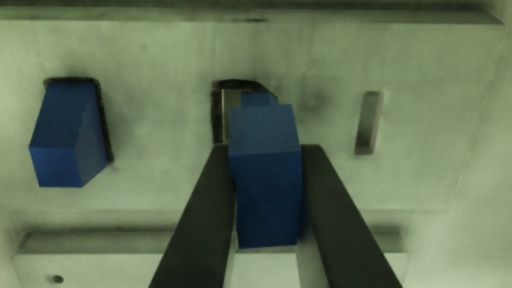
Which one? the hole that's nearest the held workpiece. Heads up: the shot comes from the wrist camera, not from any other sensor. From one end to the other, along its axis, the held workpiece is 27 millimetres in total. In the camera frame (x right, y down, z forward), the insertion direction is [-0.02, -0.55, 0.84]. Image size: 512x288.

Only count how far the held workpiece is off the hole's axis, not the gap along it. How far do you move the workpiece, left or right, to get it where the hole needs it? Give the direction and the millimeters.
3.9 mm left
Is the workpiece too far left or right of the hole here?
right
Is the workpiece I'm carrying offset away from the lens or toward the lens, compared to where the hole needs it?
It's offset toward the lens.
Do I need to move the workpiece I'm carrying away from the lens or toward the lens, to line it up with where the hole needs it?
I need to move it away from the lens.
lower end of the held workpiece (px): (261, 123)
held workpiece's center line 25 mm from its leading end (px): (267, 197)
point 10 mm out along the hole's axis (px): (244, 149)
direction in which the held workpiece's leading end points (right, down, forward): [-0.03, -0.55, 0.84]
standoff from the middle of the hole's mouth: 3.8 mm
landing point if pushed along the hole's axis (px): (260, 115)
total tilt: 1 degree
